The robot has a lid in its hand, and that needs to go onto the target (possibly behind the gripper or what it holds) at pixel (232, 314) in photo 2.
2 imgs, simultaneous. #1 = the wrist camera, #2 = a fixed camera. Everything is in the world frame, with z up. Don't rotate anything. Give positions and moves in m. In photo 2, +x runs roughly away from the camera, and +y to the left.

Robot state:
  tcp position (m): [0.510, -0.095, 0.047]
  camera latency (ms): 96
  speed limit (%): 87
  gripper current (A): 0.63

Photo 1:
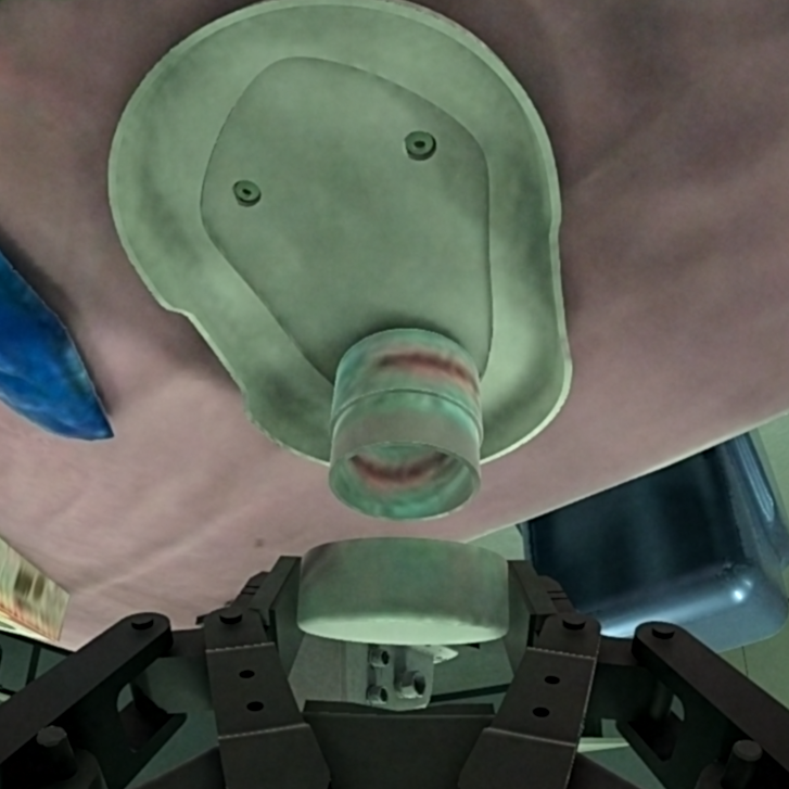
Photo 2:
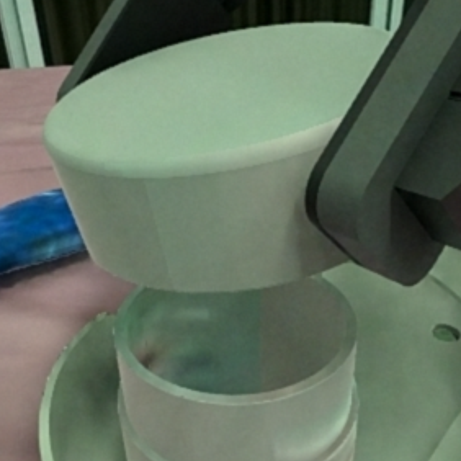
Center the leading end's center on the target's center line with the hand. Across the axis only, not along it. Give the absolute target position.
[0.509, -0.093, 0.047]
